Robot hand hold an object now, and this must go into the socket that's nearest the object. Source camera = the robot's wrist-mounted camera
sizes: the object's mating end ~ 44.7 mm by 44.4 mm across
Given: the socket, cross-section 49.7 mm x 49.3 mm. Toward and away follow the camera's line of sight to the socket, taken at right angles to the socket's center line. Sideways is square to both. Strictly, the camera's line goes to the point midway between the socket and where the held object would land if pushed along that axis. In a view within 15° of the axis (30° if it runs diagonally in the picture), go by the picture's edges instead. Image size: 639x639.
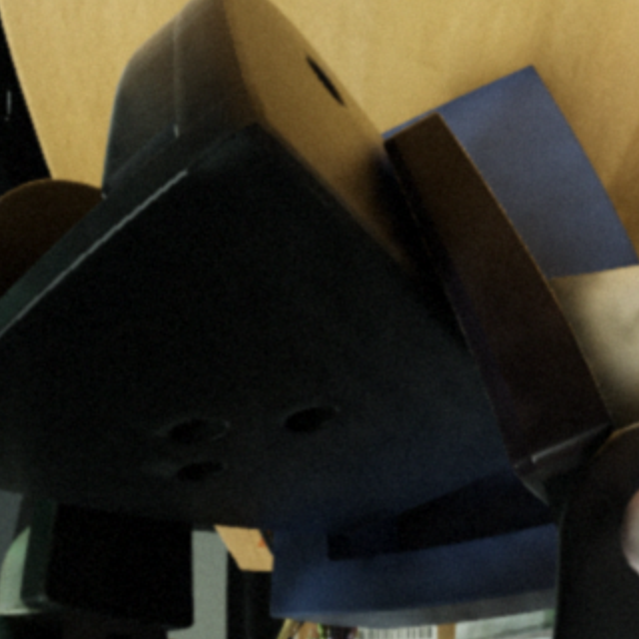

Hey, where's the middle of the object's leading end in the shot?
[406, 391]
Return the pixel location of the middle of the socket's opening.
[435, 421]
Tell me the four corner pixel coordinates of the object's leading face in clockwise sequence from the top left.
[291, 350], [464, 251], [558, 442], [340, 536]
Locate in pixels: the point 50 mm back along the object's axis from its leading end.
[241, 280]
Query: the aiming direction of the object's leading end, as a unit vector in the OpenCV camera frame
[0.53, 0.38, 0.76]
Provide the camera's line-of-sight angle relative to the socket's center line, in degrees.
32 deg
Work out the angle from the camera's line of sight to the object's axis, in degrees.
28 deg
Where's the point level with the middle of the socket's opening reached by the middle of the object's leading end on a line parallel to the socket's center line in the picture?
[418, 402]
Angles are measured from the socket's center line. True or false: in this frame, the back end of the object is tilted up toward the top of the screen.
False
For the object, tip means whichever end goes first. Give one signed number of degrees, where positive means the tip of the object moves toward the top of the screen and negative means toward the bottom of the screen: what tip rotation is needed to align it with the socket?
-4
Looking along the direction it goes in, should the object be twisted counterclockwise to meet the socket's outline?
No.
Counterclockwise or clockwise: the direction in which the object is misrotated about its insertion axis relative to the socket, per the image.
counterclockwise
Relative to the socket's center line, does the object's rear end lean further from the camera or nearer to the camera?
nearer
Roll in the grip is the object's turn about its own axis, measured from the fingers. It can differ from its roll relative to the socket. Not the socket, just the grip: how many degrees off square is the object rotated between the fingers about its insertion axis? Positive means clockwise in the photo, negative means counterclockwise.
-3°
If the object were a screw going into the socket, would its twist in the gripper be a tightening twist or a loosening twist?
It would be a loosening twist of 3 degrees.
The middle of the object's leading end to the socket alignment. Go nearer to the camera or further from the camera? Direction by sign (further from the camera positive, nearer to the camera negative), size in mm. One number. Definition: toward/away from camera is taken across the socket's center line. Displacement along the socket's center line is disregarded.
-6.2
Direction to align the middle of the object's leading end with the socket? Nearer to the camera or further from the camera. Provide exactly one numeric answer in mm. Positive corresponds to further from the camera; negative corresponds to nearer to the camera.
-6.2
